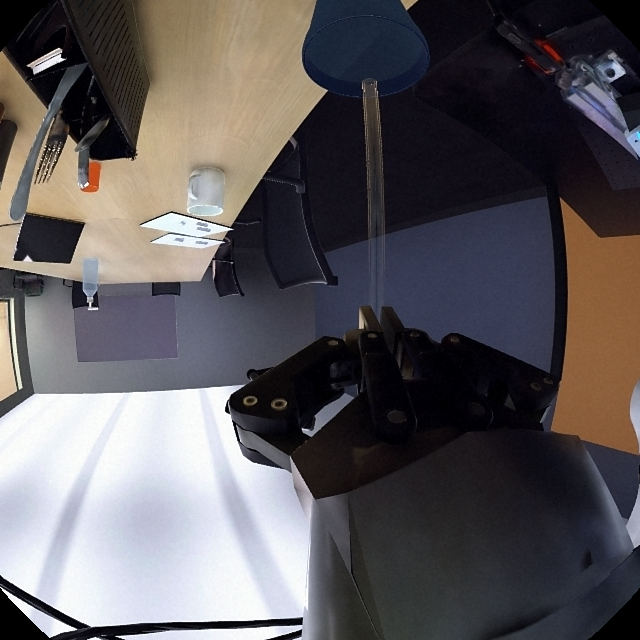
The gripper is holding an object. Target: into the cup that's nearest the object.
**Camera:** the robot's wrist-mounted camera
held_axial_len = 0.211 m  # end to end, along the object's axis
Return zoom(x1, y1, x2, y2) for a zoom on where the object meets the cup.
zoom(240, 0, 450, 210)
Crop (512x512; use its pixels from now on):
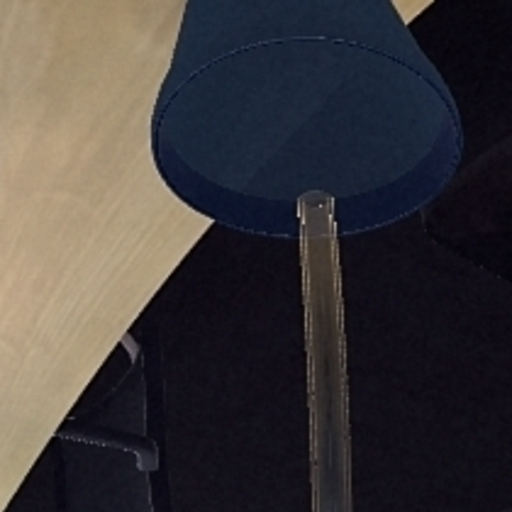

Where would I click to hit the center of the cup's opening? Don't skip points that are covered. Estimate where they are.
(308, 150)

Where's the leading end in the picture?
(315, 199)

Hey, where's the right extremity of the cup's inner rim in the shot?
(457, 150)

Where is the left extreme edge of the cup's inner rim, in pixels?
(161, 167)

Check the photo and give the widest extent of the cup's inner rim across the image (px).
299 px

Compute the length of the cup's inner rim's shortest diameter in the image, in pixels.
193 px

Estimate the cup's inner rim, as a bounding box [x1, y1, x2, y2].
[157, 42, 456, 235]

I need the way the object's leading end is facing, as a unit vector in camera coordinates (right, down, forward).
[-0.01, -0.98, -0.20]

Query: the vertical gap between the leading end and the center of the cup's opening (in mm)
17 mm

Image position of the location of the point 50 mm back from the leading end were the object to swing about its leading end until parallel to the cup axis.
(329, 343)

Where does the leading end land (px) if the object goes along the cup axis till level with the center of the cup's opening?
(310, 159)

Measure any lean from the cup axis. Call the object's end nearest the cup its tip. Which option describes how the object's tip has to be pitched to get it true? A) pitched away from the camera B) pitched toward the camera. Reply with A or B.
A

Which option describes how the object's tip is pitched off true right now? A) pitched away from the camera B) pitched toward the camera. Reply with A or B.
B

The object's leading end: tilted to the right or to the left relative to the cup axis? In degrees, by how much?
right, 1°

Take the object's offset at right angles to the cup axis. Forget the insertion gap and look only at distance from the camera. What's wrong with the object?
Too far from the camera.

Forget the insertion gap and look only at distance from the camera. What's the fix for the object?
Move it toward the camera.
